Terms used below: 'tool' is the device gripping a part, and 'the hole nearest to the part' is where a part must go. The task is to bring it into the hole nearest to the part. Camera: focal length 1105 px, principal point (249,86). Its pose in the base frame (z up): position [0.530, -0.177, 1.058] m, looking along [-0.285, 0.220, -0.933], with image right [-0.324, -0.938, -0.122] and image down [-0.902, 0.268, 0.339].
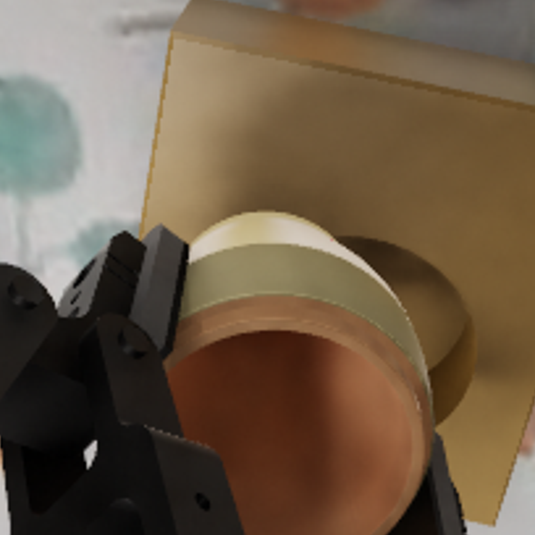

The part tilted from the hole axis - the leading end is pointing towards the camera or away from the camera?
away
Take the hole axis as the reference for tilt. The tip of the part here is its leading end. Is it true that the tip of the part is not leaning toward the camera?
Yes
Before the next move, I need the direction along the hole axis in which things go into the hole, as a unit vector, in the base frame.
[0.00, 0.00, -1.00]
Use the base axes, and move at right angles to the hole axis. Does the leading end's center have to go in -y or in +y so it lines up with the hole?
-y
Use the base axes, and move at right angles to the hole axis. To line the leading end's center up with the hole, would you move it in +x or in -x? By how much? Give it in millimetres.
-x, 20.2 mm
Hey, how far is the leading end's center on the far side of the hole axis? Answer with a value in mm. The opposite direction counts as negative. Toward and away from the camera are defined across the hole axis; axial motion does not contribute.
-13.1
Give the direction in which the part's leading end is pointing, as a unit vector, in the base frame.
[0.00, 0.14, -0.99]
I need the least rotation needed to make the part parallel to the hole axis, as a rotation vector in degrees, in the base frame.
[-8, 0, 0]
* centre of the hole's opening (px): (349,348)
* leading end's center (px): (264,295)
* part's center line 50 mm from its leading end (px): (271,434)
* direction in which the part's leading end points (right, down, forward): [-0.01, -0.30, 0.95]
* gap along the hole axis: 5.2 mm
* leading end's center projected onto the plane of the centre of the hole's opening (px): (267,283)
